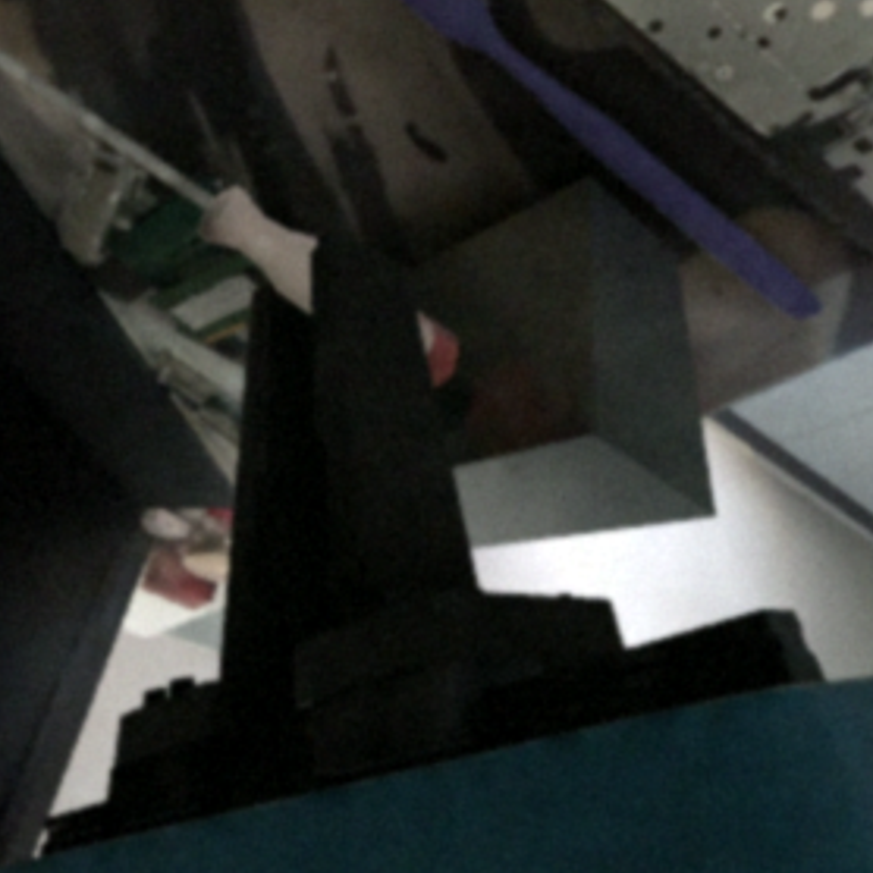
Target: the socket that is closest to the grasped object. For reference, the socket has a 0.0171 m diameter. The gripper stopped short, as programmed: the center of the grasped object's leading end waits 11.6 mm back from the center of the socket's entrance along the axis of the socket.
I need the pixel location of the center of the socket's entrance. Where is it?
(448, 404)

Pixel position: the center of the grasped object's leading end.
(441, 363)

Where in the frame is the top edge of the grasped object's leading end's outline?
(456, 337)

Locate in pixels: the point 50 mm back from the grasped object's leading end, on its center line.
(280, 253)

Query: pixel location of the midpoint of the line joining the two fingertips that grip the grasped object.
(329, 281)

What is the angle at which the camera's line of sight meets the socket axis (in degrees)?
54 degrees

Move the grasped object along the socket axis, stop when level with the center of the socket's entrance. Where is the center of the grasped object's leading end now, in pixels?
(474, 384)

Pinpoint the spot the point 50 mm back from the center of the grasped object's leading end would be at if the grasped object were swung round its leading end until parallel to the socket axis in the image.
(278, 258)

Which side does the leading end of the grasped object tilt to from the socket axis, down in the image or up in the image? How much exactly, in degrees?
Down, 1 degree

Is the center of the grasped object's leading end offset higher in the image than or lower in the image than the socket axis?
Higher

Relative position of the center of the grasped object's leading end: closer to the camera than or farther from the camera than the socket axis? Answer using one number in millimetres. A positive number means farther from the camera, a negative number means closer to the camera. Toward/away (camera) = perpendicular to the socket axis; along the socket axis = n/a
-5.6

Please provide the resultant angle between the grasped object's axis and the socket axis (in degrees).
2 degrees
